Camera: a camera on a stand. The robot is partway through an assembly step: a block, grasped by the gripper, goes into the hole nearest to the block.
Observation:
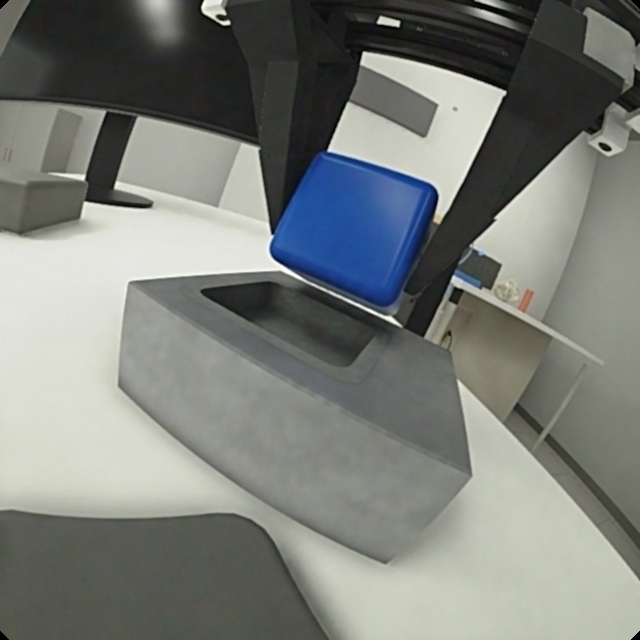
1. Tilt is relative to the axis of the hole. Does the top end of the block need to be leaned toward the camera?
Yes

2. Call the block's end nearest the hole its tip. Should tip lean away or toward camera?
away

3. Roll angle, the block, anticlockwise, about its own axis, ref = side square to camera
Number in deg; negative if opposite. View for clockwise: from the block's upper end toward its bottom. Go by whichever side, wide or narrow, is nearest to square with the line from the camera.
-14

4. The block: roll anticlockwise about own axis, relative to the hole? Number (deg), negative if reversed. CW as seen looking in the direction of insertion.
0

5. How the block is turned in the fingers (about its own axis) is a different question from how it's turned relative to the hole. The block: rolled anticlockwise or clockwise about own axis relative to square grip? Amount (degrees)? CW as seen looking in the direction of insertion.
clockwise, 1 deg

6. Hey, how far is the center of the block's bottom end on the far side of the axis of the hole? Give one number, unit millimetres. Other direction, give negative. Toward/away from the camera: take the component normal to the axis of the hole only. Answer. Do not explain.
18.5

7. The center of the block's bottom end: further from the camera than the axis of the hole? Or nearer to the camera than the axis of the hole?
further

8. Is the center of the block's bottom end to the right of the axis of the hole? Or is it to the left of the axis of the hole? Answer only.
right

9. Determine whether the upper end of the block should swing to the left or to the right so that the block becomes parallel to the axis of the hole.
left

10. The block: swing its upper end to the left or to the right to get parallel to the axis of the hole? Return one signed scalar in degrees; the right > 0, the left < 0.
-3

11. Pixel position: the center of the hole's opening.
[298, 313]

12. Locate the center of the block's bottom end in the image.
[335, 291]

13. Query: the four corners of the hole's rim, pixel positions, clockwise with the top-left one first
[192, 289], [273, 280], [379, 331], [344, 372]

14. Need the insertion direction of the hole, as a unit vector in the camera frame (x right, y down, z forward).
[-0.36, 0.89, 0.29]

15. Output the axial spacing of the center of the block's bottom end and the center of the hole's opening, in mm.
5.9 mm

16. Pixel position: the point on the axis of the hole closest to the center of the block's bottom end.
[305, 293]

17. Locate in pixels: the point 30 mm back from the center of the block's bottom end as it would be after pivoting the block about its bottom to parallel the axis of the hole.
[370, 206]

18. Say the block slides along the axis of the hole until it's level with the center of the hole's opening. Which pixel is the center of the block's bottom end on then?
[329, 307]
